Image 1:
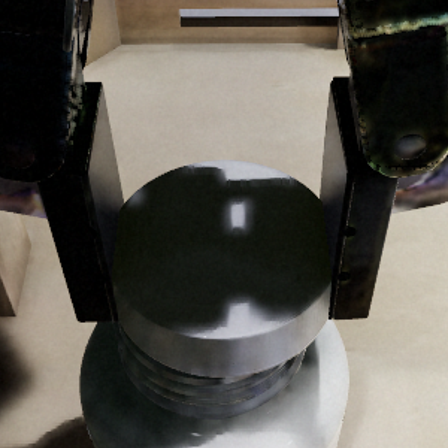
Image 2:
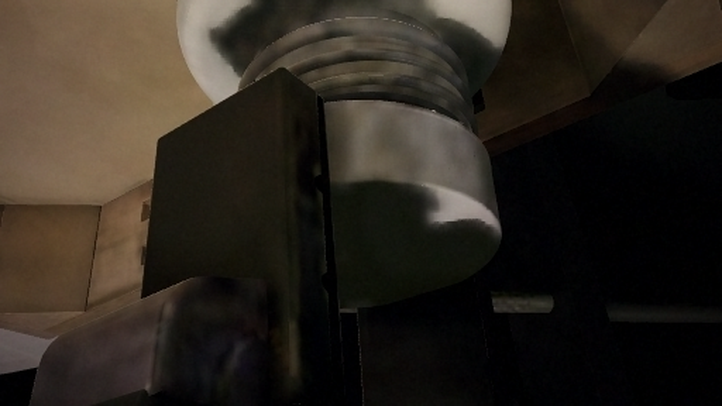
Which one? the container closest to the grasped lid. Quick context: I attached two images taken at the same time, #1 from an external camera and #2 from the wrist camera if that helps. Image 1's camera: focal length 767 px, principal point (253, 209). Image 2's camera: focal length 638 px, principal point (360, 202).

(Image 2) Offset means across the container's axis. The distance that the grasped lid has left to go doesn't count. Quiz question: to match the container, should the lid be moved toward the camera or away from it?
Away from it
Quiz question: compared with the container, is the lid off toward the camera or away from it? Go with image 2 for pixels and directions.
Toward it
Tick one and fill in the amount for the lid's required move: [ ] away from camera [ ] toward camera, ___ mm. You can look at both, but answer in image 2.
Away from camera, 1.8 mm
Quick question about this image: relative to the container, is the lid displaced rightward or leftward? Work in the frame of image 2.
It's displaced leftward.
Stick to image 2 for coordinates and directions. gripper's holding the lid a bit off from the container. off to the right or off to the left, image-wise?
to the left
